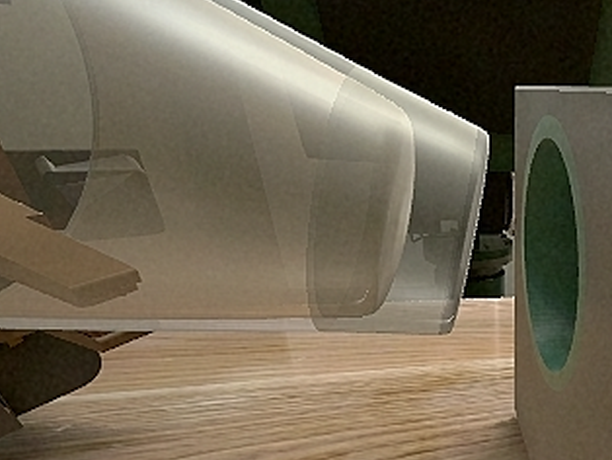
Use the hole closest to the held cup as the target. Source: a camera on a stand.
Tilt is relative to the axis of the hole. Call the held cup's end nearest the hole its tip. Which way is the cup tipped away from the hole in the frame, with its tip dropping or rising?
dropping

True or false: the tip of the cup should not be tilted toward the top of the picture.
False

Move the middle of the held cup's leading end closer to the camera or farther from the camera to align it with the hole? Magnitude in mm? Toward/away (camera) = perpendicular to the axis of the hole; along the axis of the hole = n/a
Unclear from this view: probably between 9.0 mm closer and 3.0 mm farther. I'd look again from closer, or from another side.

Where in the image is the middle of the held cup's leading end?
(469, 237)

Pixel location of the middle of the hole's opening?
(545, 260)

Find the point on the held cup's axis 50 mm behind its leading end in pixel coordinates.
(264, 185)

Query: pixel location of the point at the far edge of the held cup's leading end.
(465, 239)

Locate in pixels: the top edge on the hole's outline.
(541, 140)

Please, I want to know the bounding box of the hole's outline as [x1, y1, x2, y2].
[523, 137, 578, 372]

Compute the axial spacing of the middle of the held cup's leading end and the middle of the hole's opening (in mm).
21.5 mm

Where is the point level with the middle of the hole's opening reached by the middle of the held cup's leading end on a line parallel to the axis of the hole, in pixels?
(541, 238)

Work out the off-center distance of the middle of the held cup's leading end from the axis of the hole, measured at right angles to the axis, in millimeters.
8.5 mm
